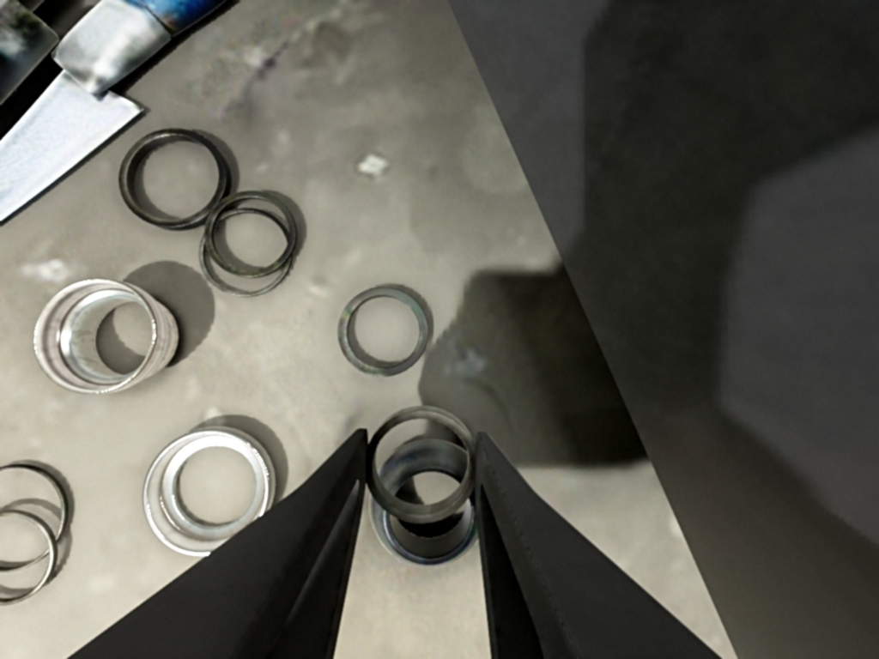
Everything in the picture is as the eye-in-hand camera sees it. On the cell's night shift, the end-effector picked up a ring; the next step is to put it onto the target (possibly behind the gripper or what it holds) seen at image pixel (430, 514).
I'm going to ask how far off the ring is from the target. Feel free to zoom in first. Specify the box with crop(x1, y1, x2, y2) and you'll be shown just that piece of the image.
crop(250, 190, 680, 620)
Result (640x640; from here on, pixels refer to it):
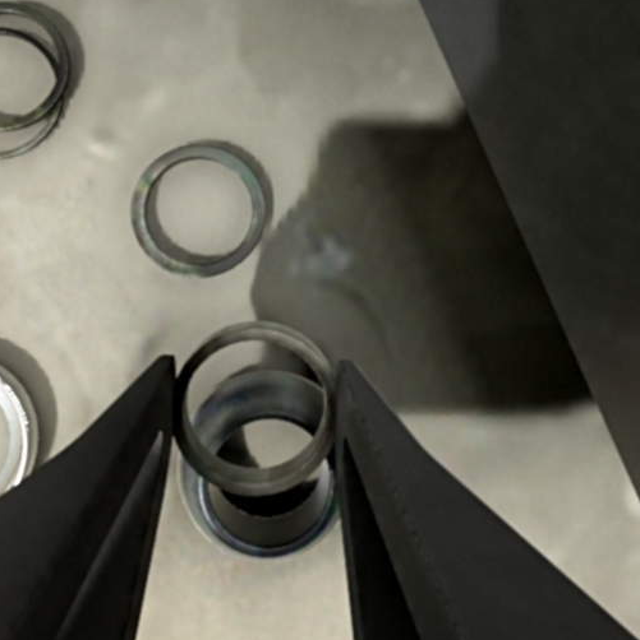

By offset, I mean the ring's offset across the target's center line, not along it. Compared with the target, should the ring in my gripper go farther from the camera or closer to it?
It should go farther from the camera.

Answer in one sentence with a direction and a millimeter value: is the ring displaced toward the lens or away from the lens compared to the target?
It is displaced 25 mm toward the lens.

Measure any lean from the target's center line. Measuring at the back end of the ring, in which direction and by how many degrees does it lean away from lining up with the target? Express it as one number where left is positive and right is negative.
+2°

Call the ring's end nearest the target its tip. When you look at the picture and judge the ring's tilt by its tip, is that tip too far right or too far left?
The tip is too far right.

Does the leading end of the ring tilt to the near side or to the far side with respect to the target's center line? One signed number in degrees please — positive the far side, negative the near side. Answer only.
-7

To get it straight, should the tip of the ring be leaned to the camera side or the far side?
Lean it 7° to the far side.

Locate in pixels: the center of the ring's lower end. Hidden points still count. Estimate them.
(256, 400)

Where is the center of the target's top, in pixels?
(269, 483)

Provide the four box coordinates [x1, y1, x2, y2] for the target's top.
[194, 406, 343, 561]

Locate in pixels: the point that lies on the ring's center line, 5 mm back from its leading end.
(255, 410)

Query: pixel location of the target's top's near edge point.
(265, 406)

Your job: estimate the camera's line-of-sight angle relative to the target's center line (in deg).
24

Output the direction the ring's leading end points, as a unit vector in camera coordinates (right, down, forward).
[-0.02, -0.03, 1.00]

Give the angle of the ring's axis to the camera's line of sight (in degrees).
23

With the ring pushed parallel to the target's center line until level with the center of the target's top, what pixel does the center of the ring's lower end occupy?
(255, 380)
